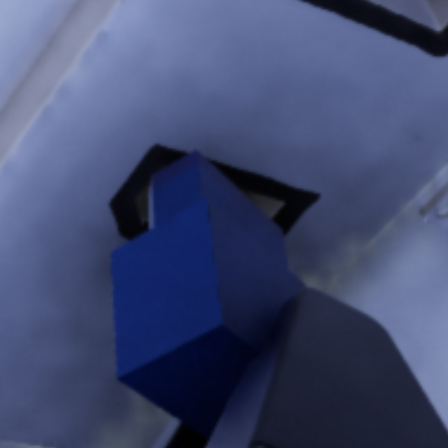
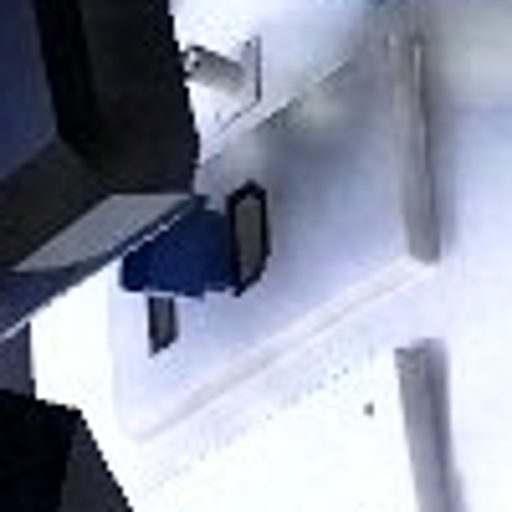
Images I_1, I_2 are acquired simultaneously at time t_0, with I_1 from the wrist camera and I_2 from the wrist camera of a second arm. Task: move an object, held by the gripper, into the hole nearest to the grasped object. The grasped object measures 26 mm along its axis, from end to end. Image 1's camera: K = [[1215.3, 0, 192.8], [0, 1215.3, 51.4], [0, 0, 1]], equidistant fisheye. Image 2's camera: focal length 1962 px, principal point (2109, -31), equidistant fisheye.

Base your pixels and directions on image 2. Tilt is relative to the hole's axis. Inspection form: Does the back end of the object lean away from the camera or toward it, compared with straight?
The back end leans 4° toward the camera.
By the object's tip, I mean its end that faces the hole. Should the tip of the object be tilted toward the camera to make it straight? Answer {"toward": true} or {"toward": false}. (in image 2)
{"toward": true}
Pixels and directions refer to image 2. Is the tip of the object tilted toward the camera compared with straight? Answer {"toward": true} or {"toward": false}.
{"toward": false}
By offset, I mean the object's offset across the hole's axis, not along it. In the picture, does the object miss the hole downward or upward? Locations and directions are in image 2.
It misses downward in the picture.
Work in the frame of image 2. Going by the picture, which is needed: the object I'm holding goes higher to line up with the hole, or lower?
higher
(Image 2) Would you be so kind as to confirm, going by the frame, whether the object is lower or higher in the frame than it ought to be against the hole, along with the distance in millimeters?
Lower, 6 mm
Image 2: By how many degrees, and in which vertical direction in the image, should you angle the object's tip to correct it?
6° down
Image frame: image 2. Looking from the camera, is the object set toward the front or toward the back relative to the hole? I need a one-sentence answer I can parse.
It is set toward the back.
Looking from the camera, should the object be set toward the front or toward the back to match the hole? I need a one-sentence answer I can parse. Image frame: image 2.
It should be set toward the front.
